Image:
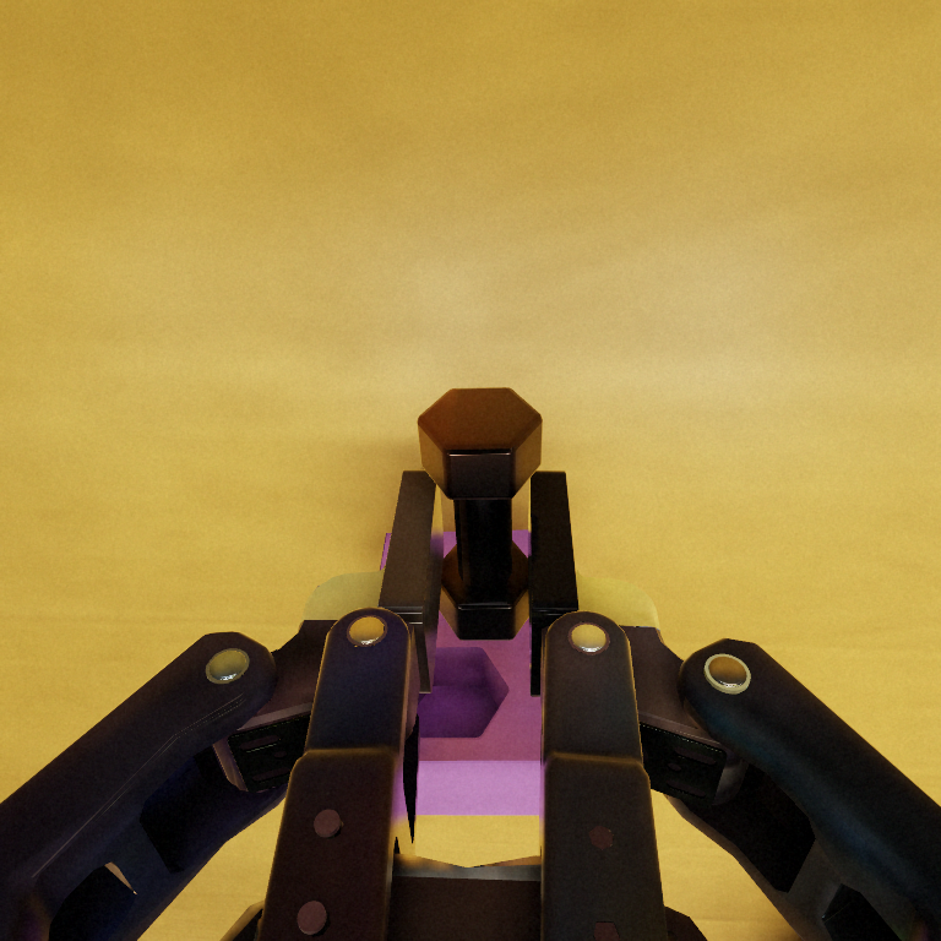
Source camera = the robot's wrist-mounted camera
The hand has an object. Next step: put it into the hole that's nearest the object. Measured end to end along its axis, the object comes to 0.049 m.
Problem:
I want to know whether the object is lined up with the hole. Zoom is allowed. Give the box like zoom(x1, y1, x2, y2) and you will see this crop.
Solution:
zoom(200, 420, 670, 890)
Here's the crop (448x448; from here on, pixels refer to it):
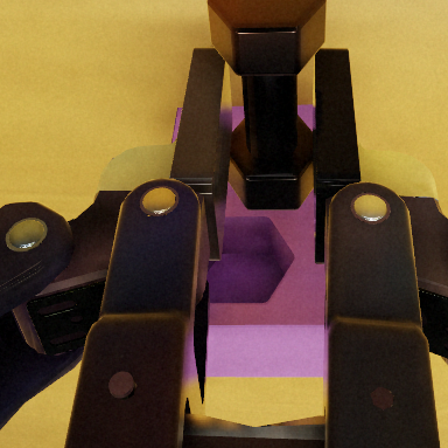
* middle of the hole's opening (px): [239, 257]
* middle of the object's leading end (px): [273, 179]
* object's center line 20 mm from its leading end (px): [270, 114]
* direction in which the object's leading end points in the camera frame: [0.04, 0.78, 0.62]
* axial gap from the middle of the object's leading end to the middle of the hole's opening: 28.4 mm
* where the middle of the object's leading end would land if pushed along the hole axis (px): [278, 255]
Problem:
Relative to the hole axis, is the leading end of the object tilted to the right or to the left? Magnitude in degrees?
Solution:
1° left
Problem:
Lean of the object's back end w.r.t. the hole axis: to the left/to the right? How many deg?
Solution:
1° right
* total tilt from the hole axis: 1°
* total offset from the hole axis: 9.6 mm
